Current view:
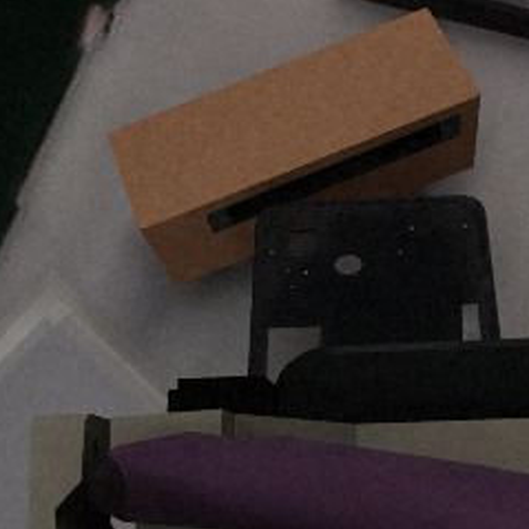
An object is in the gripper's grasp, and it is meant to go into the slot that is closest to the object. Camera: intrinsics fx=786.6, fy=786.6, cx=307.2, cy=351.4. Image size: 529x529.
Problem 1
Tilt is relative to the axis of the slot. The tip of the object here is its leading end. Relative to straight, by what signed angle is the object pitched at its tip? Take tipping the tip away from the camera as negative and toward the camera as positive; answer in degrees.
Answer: -8.3°
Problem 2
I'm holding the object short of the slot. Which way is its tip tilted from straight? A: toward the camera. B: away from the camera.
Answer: B
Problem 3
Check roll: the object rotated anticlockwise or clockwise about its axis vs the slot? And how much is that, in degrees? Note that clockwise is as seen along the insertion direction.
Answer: 3.1° clockwise
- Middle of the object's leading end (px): [368, 203]
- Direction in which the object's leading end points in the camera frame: [0.01, -0.89, 0.46]
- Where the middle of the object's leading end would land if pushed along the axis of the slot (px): [350, 168]
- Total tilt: 21.2°
